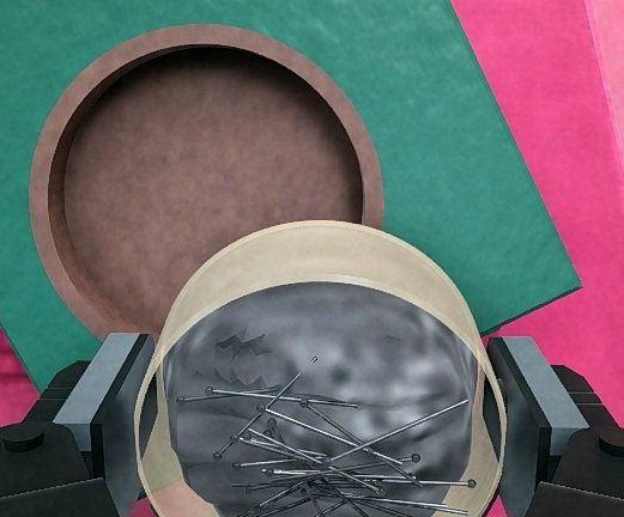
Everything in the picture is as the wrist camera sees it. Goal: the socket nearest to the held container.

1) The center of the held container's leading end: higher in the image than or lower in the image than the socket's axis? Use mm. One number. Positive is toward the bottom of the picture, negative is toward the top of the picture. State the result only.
28

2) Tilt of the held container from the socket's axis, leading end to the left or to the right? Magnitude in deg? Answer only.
0°

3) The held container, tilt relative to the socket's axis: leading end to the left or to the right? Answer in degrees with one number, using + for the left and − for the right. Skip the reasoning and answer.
0

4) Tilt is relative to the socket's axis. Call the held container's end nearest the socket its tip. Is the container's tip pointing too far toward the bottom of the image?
No

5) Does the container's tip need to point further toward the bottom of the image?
Yes
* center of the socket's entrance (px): [206, 206]
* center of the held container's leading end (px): [320, 370]
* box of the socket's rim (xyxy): [47, 44, 365, 359]
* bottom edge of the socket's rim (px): [209, 360]

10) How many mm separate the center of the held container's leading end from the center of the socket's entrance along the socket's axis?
Can't tell exactly when looking along the axis: roughly 0 to 16 mm. A side view would settle it.
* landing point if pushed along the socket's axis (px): [320, 352]
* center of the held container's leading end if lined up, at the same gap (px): [197, 214]
